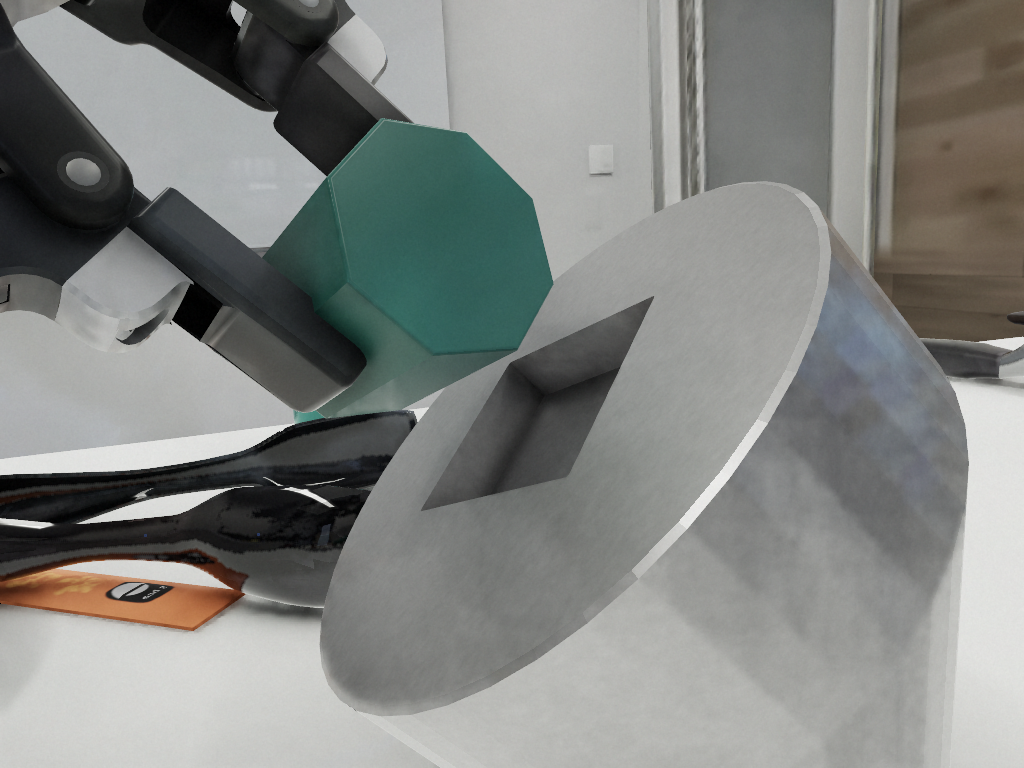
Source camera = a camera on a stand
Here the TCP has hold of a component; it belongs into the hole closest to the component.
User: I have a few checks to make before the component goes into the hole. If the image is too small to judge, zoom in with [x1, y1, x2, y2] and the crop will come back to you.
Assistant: [270, 100, 840, 670]
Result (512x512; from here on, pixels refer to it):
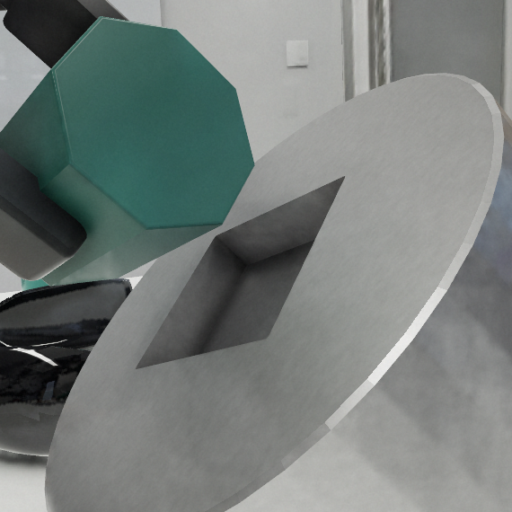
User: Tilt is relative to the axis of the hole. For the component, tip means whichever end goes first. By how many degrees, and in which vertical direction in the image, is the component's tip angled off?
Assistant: 2° up
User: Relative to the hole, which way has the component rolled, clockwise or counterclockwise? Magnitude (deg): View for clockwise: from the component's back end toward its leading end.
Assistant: counterclockwise, 1 degree
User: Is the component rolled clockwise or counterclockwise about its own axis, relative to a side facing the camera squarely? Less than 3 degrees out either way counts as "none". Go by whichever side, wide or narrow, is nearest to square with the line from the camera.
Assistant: counterclockwise
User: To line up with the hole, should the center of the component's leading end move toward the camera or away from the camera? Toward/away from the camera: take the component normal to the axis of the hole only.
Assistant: toward
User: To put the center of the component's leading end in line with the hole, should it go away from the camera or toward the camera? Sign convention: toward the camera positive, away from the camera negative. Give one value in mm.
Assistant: 11
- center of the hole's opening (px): [235, 276]
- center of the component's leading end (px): [180, 226]
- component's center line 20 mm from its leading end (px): [105, 161]
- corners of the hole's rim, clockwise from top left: [215, 236], [346, 175], [267, 338], [134, 369]
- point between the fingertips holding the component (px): [118, 184]
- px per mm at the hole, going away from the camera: 1.8
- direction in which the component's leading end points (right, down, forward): [0.71, 0.62, 0.32]
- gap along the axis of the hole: 12 mm
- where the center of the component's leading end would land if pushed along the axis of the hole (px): [220, 264]
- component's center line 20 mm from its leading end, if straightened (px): [107, 158]
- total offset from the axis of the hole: 11 mm
